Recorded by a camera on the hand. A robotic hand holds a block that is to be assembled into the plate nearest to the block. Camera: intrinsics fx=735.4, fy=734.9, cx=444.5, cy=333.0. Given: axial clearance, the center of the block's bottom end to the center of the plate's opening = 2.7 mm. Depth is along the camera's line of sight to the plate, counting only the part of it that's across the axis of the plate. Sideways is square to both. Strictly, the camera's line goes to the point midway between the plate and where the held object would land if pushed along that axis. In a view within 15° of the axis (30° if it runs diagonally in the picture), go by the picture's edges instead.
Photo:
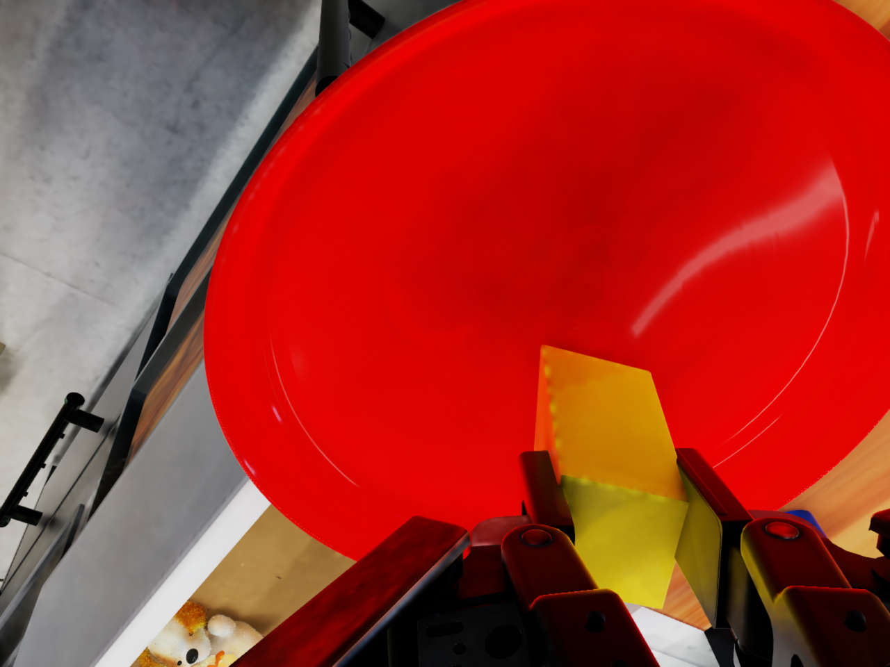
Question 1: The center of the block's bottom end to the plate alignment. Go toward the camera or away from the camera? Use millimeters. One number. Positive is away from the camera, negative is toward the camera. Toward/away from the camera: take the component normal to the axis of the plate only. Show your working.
Leading end at [589, 415], plate at [588, 368]
Gap along the axis ≈ 2.7 mm
Pushed straight in, it lands at [586, 408]
Its miss has a component of 35.7 px away from the camera
Scale that way ≈ 2.87 px/mm
Offset = 35.7 / 2.87 = 12.4 mm
Answer: -12.4

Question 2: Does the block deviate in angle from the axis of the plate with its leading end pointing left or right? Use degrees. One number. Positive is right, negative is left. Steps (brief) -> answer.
Leading end at [589, 415]
30 mm back along its center line: [608, 510]
If it were straight, that would be at [626, 506]
The difference has a component of 17.6 px left
At about 4.54 px/mm, that's 17.6 / 4.54 = 3.9 mm
Its rear end leans asin(3.9 / 30) = 7° that way, so its leading end points right
Answer: +7

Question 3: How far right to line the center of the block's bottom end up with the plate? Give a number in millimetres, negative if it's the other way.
+4.3

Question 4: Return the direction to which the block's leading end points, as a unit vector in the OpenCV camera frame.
[0.01, -0.62, 0.78]

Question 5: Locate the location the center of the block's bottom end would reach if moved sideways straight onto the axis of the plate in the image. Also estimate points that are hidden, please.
[591, 375]

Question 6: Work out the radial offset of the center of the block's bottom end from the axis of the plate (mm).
13.2
